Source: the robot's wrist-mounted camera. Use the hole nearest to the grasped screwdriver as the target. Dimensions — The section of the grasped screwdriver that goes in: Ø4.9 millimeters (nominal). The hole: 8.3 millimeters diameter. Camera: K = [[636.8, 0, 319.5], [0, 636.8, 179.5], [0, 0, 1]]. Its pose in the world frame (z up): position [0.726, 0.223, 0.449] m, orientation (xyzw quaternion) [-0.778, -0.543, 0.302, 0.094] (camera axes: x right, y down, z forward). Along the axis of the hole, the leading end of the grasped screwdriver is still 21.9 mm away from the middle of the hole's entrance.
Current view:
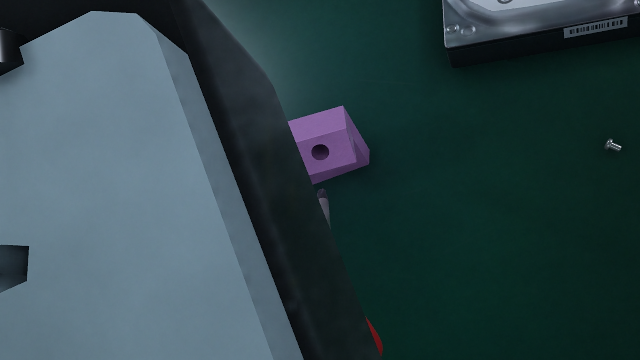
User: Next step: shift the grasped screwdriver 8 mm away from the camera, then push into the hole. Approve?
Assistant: Not yet. That move goes the wrong way. Swing the grasped screwdriver's tail end 6° away from the camera, pivoting on its leading end. Move the grasped screwdriver 8 mm towards the camera. Then slide it straight in.
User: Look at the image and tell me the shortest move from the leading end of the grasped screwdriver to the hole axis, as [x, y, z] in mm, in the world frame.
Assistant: [-3.3, 3.1, 6.1]
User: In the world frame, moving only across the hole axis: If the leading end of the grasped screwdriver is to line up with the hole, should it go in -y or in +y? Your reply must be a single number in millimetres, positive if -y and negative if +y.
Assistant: -3
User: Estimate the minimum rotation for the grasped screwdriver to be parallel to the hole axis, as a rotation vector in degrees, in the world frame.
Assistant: [1, 5, -2]
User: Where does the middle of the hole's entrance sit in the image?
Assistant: (320,152)
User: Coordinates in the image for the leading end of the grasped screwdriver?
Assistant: (321,189)
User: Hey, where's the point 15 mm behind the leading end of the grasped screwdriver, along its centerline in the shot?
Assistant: (322,204)
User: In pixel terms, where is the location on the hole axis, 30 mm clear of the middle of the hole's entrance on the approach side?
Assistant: (322,183)
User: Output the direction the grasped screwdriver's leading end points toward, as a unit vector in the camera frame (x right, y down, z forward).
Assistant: [-0.01, -0.38, 0.93]
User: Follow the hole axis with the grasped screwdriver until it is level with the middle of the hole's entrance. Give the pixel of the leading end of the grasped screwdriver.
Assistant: (320,167)
